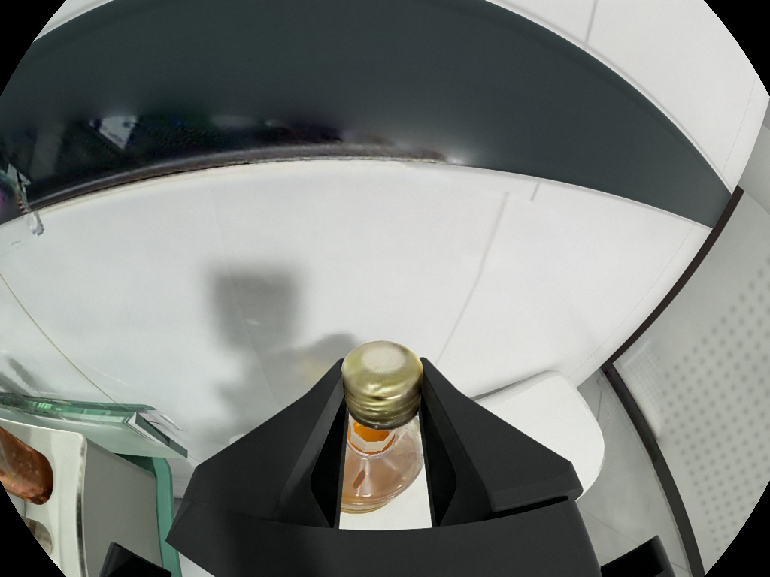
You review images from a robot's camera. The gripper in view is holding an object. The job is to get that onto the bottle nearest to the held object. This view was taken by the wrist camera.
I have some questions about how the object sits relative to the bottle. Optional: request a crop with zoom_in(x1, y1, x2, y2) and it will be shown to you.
zoom_in(300, 320, 460, 480)
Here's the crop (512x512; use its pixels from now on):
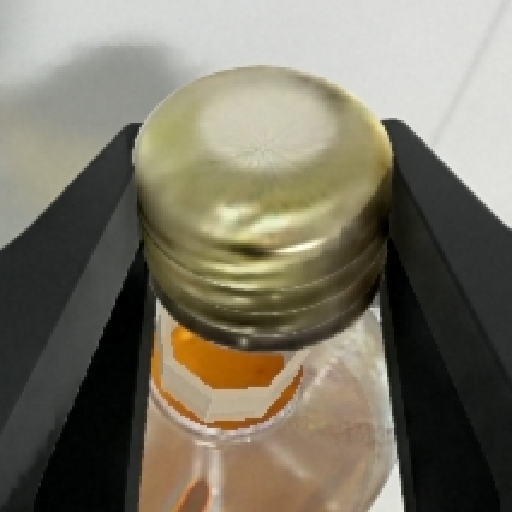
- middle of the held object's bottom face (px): (266, 251)
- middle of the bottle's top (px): (234, 330)
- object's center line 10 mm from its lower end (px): (266, 200)
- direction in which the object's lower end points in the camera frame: [-0.01, 0.83, 0.55]
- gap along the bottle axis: 34.1 mm
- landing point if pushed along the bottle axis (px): (236, 340)
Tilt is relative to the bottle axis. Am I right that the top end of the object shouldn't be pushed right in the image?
No
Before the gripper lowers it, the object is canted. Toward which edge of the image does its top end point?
Left
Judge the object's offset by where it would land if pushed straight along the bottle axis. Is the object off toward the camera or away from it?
toward
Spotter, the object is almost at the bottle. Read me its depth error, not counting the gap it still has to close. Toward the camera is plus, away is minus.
+1.5 mm
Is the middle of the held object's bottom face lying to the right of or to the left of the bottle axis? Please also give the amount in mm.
0.8 mm right
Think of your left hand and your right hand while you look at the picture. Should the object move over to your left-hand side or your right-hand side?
It should move over to the left-hand side.
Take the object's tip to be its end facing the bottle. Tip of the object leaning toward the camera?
Yes
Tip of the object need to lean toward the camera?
No
